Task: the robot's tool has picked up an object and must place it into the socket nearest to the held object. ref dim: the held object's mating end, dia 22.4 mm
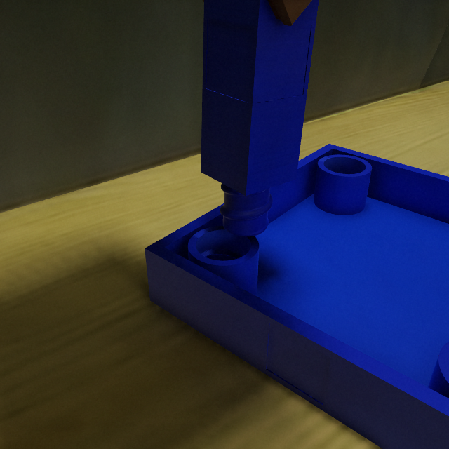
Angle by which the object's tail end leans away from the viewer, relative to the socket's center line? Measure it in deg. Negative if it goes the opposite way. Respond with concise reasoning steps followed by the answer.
If it were straight, the object would be seen about 58° from end-on
It's seen about 61° from end-on
Its tail end leans 61 - 58 = 3° away from the viewer, so its lower end points toward the viewer
Answer: 3

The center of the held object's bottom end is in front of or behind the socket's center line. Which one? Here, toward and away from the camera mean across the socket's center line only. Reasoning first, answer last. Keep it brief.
Lower end at [245, 226], socket at [223, 244]
Gap along the axis ≈ 2.9 mm
Pushed straight in, it lands at [244, 231]
Its miss has a component of 13.3 px away from the viewer
Scale that way ≈ 1.21 px/mm
Offset = 13.3 / 1.21 = 11.0 mm
Answer: Behind

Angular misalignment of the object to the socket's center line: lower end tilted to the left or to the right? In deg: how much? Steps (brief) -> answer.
Lower end at [245, 226]
50 mm back along its center line: [252, 119]
If it were straight, that would be at [247, 120]
The difference has a component of 5.1 px to the right
At about 2.47 px/mm, that's 5.1 / 2.47 = 2.1 mm
Its tail end leans asin(2.1 / 50) = 2° that way, so its lower end points to the left
Answer: Left, 2°
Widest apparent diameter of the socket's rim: 55 px
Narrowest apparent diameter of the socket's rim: 31 px
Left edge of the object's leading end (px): [222, 224]
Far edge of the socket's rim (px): [224, 229]
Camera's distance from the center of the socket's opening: 20.9 cm
